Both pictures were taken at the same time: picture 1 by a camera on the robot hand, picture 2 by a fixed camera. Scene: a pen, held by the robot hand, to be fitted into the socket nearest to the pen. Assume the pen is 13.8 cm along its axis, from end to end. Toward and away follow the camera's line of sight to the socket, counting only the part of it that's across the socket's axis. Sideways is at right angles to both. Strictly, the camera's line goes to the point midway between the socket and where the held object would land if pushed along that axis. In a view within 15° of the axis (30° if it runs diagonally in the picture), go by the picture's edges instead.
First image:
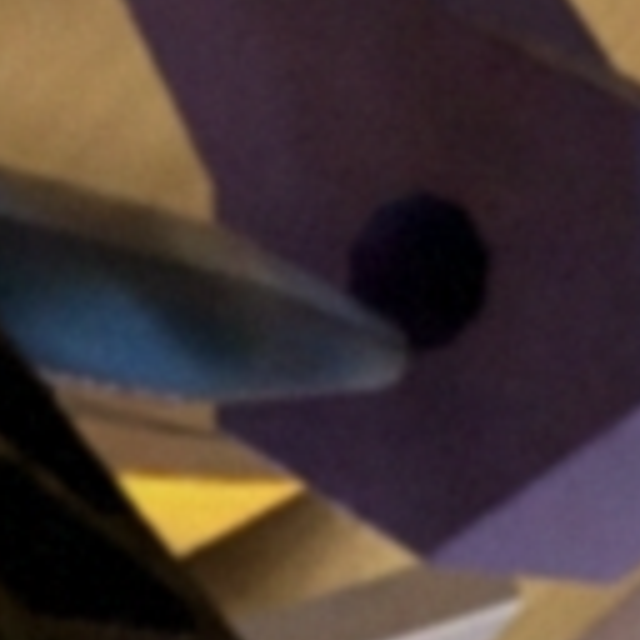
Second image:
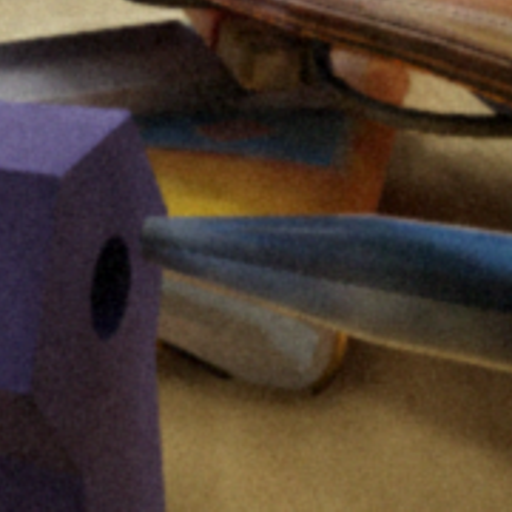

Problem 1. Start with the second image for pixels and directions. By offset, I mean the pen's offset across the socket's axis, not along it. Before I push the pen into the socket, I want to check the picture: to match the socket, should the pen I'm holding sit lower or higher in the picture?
lower
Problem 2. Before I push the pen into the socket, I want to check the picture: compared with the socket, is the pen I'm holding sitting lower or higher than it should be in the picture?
higher
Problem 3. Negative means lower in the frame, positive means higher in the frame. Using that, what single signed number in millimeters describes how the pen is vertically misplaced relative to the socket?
+5 mm
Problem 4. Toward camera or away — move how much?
1 mm toward the camera.
